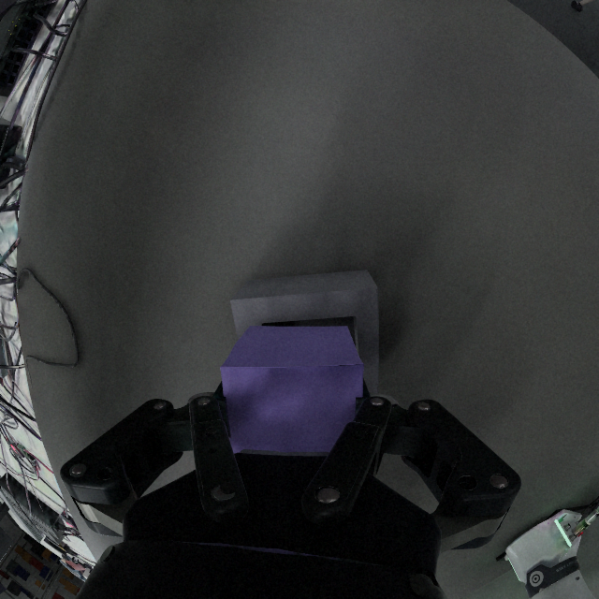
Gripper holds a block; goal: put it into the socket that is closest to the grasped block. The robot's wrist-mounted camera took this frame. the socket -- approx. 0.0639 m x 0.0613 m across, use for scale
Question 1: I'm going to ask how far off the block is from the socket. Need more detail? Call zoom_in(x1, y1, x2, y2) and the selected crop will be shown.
zoom_in(170, 260, 390, 480)
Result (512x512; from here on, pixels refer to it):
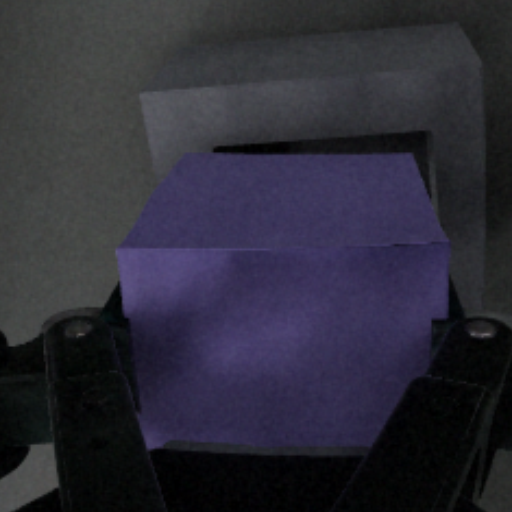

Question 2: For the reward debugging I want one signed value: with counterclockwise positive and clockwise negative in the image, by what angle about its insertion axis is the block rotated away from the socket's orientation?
-5°

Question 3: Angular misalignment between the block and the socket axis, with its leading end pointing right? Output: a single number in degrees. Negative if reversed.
-1

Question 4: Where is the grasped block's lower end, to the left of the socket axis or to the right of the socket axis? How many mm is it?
8.0 mm left

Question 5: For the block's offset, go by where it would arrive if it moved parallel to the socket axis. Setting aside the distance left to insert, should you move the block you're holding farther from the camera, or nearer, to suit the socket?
Farther

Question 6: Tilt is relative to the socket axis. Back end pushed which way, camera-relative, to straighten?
Away from the camera.

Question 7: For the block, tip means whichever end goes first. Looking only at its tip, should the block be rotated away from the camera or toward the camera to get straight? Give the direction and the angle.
Toward the camera, 9°
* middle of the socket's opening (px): (331, 232)
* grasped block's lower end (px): (300, 257)
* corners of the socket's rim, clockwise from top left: (211, 146), (438, 129), (443, 309), (243, 320)
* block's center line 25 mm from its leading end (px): (294, 298)
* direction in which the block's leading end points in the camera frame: [0.05, -0.17, 0.98]
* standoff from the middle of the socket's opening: 18.0 mm
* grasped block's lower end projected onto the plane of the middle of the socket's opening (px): (305, 224)
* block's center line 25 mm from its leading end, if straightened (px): (292, 311)
